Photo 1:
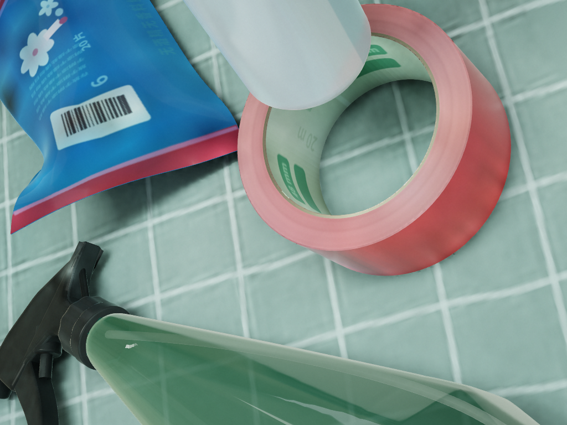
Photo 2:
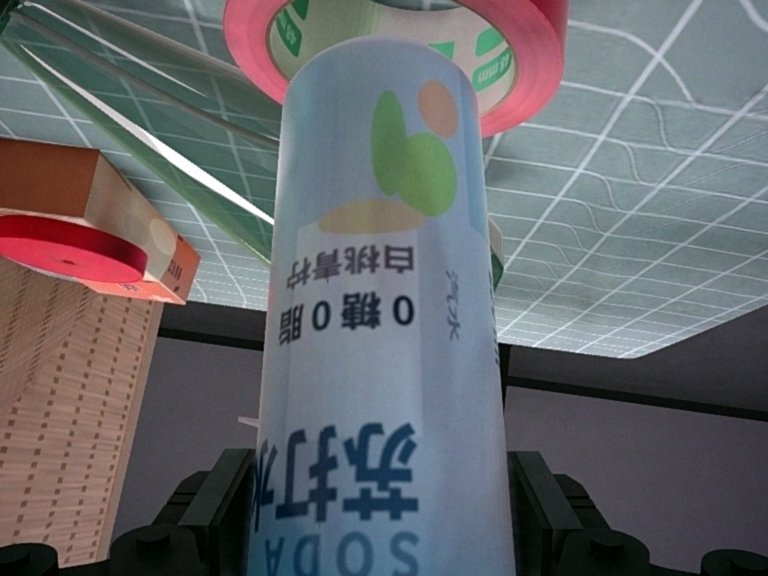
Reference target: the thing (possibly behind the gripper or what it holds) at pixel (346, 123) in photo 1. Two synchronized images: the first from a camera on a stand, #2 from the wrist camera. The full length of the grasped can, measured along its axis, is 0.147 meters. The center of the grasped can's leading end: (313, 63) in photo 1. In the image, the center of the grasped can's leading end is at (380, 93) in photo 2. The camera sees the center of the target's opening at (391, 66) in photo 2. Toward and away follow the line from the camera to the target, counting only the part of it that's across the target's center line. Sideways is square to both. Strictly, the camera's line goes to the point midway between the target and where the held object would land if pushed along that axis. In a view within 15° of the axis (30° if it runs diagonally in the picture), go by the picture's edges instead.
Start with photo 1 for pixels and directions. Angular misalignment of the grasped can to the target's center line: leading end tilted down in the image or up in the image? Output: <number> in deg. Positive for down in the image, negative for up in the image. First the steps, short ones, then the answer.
Leading end at (313, 63)
30 mm back along its center line: (281, 12)
If it were straight, that would be at (273, 31)
The difference has a component of 19.6 px up in the image
At about 2.85 px/mm, that's 19.6 / 2.85 = 6.9 mm
Its rear end leans asin(6.9 / 30) = 13° that way, so its leading end points down in the image
Answer: 13
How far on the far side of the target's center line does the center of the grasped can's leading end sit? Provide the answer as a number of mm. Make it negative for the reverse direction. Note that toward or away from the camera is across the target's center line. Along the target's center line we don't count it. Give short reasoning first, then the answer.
Photo 1: leading end at (313, 63), target at (346, 123)
Photo 2: leading end at (380, 93), target at (391, 66)
Let g be the gap along the axis, d the offset away from photo 1's camera, and s the offset downward in photo 1
s ≈ -10.2 mm
In photo 1 it looks 23.8 mm out along the axis: 0.56 g + 0.83 d + 0.02 s = 23.8
In photo 2 it looks 7.2 mm out along the axis: 0.85 g - 0.41 d + 0.32 s = 7.2
Solving: g = 19.8 mm, d = 15.6 mm
Answer: 15.6
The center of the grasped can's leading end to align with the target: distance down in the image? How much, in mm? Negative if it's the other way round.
10.2
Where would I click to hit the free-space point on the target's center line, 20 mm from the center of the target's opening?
(323, 105)
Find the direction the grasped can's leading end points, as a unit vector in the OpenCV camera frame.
[0.40, 0.48, 0.78]
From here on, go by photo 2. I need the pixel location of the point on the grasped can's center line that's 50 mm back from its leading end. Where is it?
(380, 256)
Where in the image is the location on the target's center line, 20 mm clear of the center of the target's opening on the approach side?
(381, 126)
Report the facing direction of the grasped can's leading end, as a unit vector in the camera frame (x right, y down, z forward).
[0.00, -0.90, 0.44]
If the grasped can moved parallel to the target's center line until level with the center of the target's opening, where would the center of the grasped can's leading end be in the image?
(391, 29)
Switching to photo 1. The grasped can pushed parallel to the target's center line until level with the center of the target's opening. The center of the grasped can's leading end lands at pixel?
(337, 82)
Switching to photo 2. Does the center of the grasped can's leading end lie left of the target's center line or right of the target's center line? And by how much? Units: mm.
left, 1.7 mm
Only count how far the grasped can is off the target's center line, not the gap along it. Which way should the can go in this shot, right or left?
It should go right.
